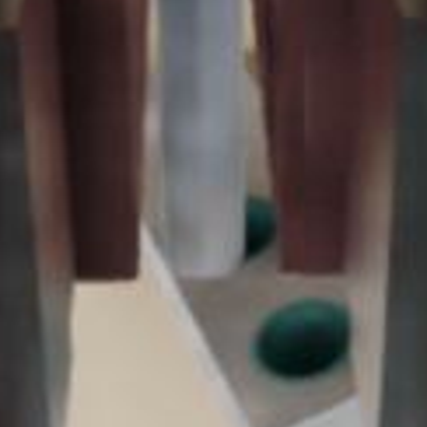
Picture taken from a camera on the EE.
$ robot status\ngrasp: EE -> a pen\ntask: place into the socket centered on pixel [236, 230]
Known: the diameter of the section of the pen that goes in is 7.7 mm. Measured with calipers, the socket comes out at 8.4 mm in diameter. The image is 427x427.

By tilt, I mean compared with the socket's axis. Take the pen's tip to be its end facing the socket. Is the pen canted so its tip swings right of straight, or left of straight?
Left
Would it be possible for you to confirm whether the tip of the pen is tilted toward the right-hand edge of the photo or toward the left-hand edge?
It is tilted toward the left-hand edge.
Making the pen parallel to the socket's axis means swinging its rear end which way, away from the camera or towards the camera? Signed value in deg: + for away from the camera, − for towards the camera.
-2
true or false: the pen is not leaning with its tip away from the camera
true
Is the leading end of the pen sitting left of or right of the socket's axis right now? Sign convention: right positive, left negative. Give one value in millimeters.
-4
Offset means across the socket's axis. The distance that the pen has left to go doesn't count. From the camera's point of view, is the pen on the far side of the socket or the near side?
The near side
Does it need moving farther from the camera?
Yes.
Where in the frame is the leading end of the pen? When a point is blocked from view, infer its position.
(204, 259)
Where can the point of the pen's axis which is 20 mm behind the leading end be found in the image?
(200, 78)
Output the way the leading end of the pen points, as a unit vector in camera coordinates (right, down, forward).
[0.02, 0.90, 0.44]
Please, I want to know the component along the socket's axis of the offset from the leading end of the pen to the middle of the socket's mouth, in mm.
3 mm
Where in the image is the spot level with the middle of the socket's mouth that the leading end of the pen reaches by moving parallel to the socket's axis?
(213, 284)
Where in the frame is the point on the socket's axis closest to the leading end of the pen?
(227, 206)
